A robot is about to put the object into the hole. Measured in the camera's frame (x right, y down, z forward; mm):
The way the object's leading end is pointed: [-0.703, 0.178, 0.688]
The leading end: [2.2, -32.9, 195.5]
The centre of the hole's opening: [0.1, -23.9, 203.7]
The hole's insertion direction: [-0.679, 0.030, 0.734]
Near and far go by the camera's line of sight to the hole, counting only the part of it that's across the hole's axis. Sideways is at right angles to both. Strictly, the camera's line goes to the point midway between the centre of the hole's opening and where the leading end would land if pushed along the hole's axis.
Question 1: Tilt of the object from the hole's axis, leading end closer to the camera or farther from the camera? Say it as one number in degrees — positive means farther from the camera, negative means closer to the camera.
-5
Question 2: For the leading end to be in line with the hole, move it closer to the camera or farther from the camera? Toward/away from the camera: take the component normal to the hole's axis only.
Farther
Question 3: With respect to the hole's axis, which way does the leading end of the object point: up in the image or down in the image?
Down
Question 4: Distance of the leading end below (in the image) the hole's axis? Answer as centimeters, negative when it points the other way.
-0.95
